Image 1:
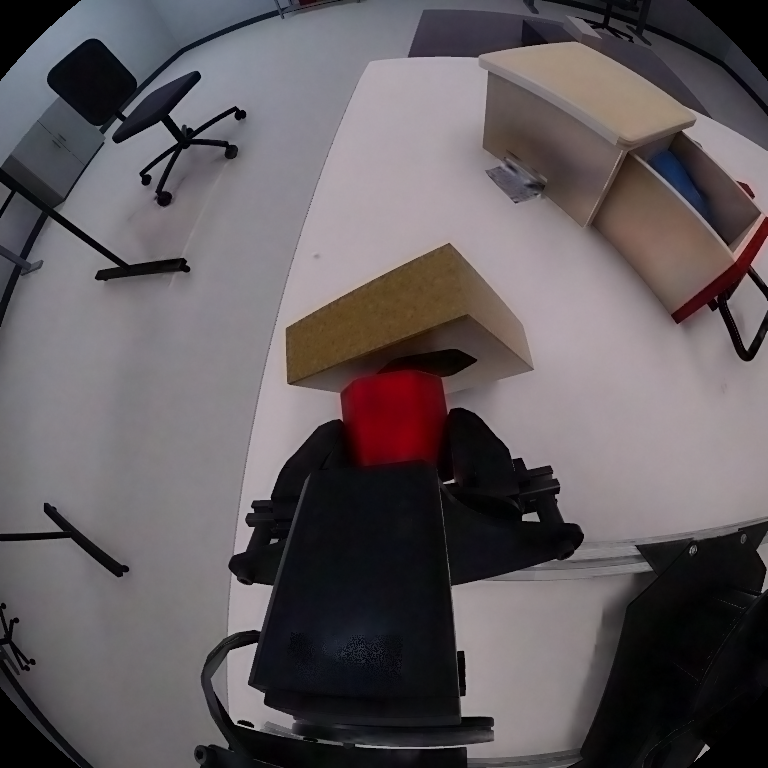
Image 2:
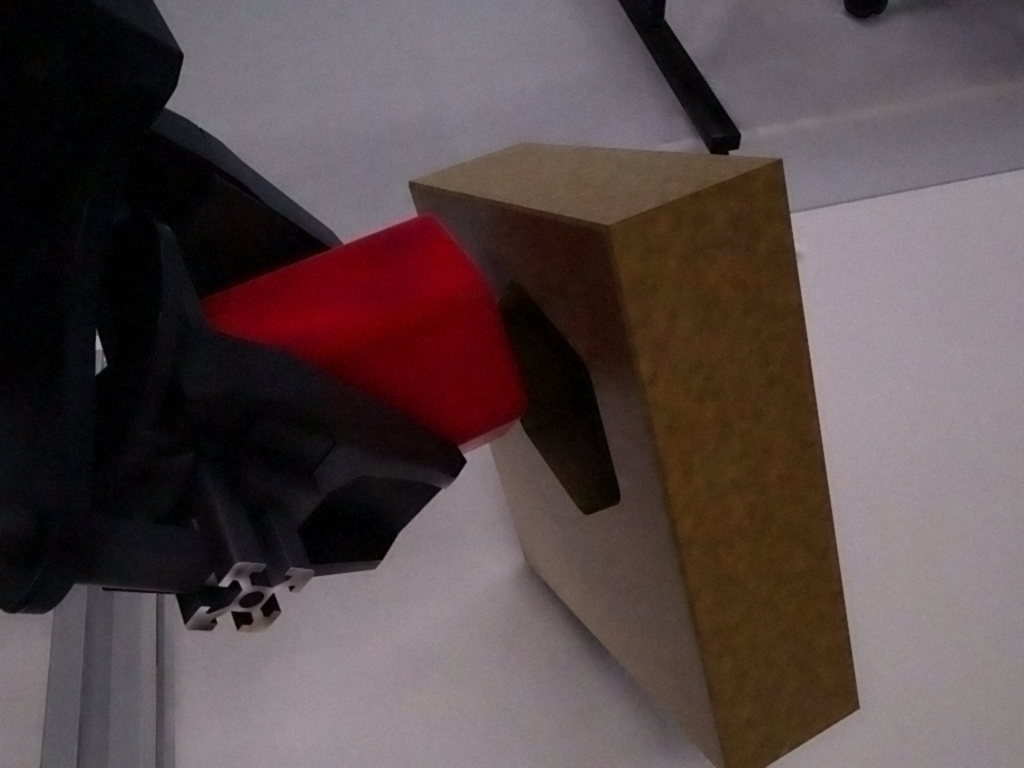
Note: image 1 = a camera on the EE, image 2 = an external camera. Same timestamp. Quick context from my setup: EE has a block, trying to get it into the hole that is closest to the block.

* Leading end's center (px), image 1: (390, 383)
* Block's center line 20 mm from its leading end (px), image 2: (370, 369)

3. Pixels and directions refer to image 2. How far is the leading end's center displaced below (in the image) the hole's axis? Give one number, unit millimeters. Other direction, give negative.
-18.0

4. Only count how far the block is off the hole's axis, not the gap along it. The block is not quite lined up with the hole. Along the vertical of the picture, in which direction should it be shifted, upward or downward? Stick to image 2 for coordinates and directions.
Downward

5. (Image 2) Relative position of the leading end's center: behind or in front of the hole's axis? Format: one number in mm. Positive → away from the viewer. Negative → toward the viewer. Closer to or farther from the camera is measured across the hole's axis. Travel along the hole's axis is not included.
3.1
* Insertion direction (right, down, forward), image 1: [-0.12, -0.96, 0.25]
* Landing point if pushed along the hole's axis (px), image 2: (506, 311)

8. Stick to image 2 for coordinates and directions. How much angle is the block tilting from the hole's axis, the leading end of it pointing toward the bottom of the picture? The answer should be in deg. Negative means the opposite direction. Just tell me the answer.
-1

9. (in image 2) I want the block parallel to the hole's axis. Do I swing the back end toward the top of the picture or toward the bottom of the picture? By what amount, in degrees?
Up, 1°
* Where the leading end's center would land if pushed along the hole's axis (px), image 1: (388, 368)
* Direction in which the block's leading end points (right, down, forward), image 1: [-0.13, -0.97, 0.22]
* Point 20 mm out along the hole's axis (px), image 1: (433, 412)
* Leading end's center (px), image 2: (474, 324)
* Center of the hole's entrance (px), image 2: (550, 402)

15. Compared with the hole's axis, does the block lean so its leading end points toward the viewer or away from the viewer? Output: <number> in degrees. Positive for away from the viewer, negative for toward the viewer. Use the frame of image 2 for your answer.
-1
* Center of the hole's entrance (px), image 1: (426, 368)
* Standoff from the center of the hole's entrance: 6.5 mm
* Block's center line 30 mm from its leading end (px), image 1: (400, 456)
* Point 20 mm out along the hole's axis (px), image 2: (448, 447)
